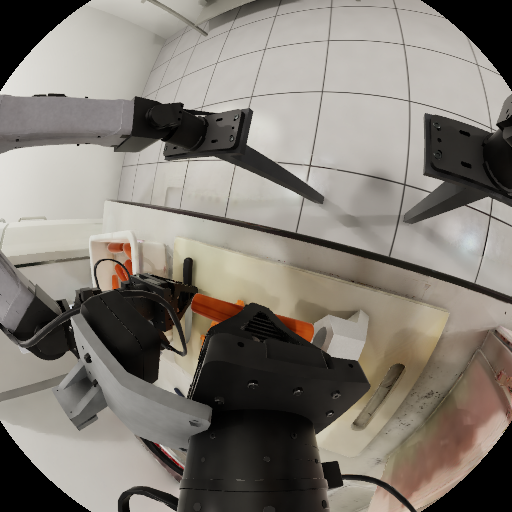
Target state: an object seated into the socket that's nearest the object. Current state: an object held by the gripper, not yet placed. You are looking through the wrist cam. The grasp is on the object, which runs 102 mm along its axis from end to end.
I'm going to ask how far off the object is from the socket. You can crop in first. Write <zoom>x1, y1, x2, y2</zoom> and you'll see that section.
<zoom>180, 210, 400, 430</zoom>
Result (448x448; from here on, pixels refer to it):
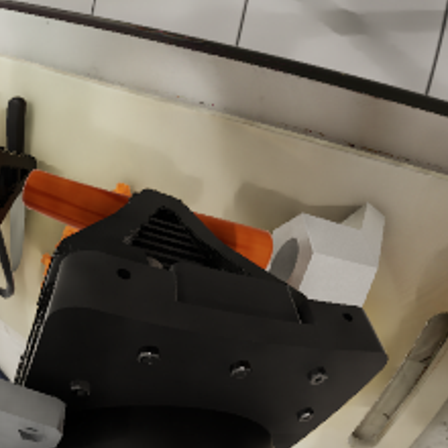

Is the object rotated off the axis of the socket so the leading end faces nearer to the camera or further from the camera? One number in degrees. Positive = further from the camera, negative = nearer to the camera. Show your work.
If it were straight, the object would be seen about 66° from end-on
It's seen about 64° from end-on
Its back end leans 66 - 64 = 2° nearer to the camera, so its leading end points further from the camera
Answer: 2

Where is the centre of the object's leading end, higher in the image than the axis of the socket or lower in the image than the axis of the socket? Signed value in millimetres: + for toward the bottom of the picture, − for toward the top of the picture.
0.1

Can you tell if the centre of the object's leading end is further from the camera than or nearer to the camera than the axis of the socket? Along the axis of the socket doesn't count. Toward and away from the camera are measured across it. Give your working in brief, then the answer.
Leading end at (262, 261), socket at (281, 266)
Gap along the axis ≈ 16.0 mm
Pushed straight in, it lands at (293, 269)
Its miss has a component of 12.7 px nearer to the camera
Scale that way ≈ 1.02 px/mm
Offset = 12.7 / 1.02 = 12.5 mm
Answer: nearer
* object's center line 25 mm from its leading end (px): (208, 247)
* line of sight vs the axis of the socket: 63°
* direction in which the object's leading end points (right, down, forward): [0.94, 0.34, 0.09]
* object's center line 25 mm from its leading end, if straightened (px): (208, 246)
